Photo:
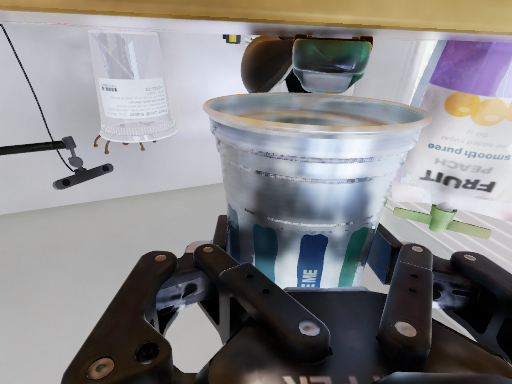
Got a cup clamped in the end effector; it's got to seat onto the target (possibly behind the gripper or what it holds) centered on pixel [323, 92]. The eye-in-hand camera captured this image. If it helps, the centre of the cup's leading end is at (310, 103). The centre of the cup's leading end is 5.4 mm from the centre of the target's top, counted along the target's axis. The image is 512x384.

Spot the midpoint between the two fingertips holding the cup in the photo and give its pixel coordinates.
(291, 224)

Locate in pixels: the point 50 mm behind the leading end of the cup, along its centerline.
(300, 201)

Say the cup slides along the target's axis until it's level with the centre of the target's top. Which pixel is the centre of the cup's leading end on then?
(312, 90)

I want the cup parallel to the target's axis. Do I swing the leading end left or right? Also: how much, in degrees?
right, 1 deg

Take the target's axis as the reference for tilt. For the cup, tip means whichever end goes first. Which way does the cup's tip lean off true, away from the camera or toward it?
Away

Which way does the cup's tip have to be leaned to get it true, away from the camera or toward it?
Toward

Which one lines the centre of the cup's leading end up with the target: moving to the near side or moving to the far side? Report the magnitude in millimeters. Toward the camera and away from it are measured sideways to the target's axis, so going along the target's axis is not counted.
Hard to tell from this view: somewhere between 10 mm to the near side and 2 mm to the far side. I'd look again from closer, or from another side.
